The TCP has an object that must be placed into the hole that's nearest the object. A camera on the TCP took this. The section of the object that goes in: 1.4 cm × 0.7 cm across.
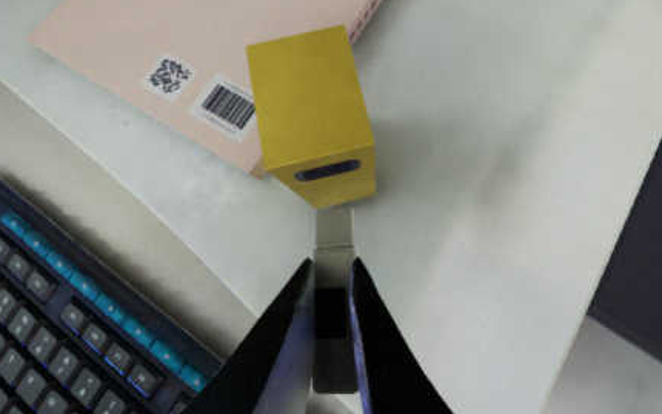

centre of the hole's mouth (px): (328, 171)
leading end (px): (335, 209)
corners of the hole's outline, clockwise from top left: (294, 173), (356, 158), (358, 169), (303, 182)
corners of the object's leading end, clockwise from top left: (315, 209), (351, 207), (353, 209), (319, 211)
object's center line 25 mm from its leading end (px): (336, 289)
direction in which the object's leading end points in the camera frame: [-0.04, -0.94, 0.33]
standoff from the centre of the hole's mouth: 12.1 mm
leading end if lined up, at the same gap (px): (336, 206)
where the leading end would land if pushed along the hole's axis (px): (327, 175)
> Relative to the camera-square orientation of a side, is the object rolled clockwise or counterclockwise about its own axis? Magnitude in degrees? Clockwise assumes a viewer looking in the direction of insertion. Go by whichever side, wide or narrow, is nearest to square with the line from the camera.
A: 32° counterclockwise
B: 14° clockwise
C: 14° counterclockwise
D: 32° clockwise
C
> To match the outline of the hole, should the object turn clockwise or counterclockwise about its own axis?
clockwise
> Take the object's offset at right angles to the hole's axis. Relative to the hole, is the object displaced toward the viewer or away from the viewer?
Away from the viewer
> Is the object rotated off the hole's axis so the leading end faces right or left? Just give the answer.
right
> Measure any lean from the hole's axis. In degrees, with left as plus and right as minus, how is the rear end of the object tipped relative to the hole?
+11°
